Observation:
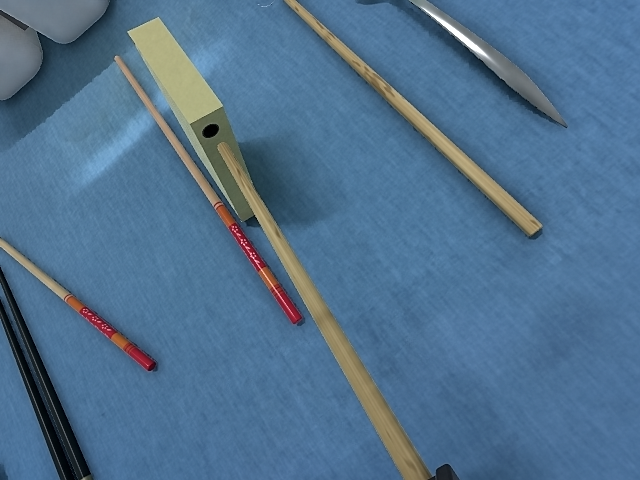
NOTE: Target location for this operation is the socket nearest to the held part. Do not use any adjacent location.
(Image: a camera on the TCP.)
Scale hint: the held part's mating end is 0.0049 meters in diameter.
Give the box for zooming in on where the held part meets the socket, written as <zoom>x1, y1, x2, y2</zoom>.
<zoom>180, 100, 280, 200</zoom>
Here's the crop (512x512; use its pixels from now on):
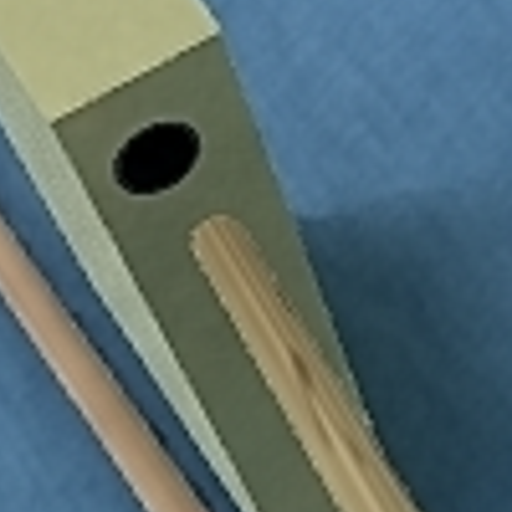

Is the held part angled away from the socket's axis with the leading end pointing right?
yes
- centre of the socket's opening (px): (157, 158)
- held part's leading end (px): (213, 230)
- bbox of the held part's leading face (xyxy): [187, 210, 239, 251]
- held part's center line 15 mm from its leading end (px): (302, 381)
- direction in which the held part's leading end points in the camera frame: [-0.51, -0.79, 0.34]
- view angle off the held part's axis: 51.2°

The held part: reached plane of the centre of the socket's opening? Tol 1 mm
no
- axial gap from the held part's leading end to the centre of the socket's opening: 8 mm
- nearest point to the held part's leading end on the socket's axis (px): (208, 231)
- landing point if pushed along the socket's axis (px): (163, 158)
